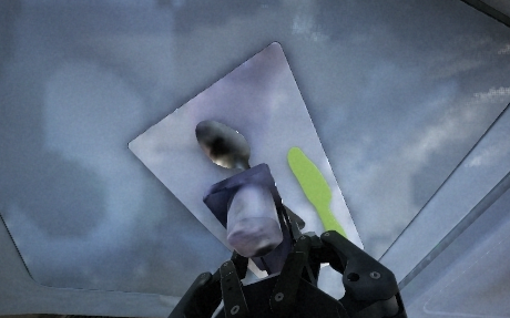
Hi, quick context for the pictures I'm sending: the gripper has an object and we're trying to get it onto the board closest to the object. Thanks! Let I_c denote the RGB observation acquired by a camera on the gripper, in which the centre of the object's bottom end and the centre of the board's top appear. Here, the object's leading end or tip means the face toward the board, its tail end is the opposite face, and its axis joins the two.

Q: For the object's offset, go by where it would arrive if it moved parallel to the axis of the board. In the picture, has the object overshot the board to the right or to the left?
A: It has overshot to the left.
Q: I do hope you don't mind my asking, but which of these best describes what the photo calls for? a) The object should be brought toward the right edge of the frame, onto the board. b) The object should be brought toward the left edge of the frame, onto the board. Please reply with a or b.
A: a
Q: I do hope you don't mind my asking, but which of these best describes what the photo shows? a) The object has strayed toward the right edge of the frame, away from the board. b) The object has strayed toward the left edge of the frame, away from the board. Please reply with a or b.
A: b
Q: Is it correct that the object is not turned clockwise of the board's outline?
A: No
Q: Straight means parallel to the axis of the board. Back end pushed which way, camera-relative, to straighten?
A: Toward the camera.
